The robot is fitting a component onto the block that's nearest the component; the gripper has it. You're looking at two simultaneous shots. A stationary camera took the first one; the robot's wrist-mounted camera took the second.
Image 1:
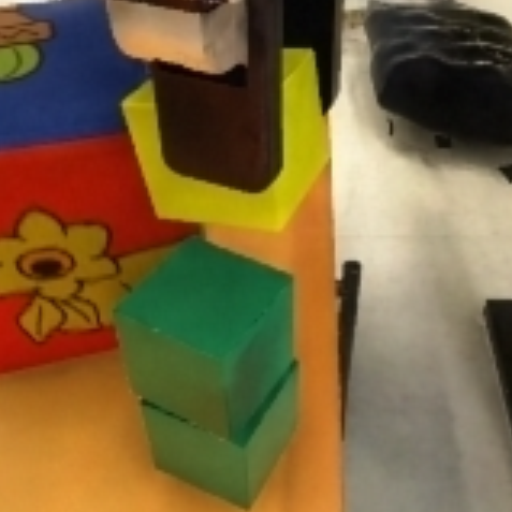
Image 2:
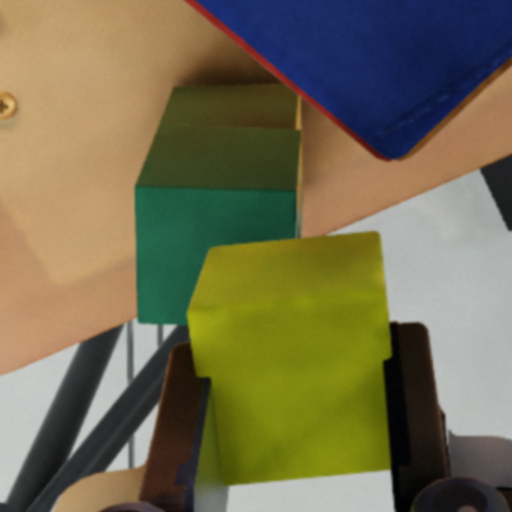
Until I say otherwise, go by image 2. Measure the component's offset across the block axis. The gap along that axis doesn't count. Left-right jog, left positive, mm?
16.9 mm
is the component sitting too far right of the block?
yes
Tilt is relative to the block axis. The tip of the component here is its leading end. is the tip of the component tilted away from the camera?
yes
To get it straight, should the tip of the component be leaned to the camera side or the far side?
Lean it 9° to the camera side.
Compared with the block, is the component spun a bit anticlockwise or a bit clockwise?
anticlockwise
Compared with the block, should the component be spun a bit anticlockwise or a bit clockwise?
clockwise
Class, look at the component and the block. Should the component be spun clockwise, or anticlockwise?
clockwise
